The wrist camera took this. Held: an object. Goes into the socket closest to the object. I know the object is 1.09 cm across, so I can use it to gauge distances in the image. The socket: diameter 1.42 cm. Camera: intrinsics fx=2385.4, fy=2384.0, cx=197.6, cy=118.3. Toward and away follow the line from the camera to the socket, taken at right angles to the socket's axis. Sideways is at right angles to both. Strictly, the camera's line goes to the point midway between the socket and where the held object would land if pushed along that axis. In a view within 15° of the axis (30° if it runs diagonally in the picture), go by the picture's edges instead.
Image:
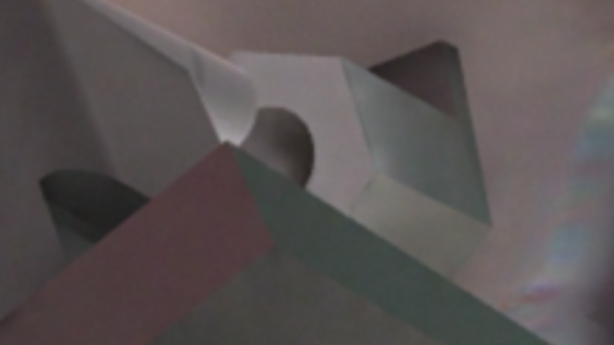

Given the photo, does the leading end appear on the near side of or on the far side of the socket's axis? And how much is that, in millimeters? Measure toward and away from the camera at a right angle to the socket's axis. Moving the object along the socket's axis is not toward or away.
near side, 7.6 mm

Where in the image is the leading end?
[219, 111]

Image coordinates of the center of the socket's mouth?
[264, 162]

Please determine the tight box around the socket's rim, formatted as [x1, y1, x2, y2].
[215, 106, 314, 218]

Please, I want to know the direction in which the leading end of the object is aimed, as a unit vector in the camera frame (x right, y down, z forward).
[0.53, 0.24, 0.81]

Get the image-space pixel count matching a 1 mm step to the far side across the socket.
6.7

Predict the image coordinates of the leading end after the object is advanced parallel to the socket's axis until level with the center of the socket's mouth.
[322, 160]

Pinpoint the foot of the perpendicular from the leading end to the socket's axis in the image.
[159, 114]
